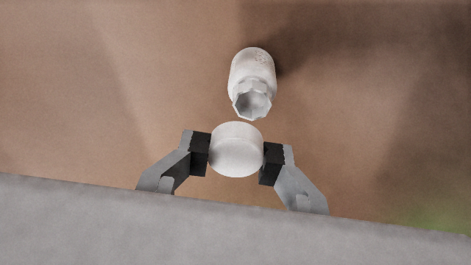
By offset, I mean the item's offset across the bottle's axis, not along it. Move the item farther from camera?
No
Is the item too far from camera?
Yes
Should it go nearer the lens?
Yes
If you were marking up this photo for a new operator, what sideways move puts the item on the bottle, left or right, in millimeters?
Right, 7.9 mm
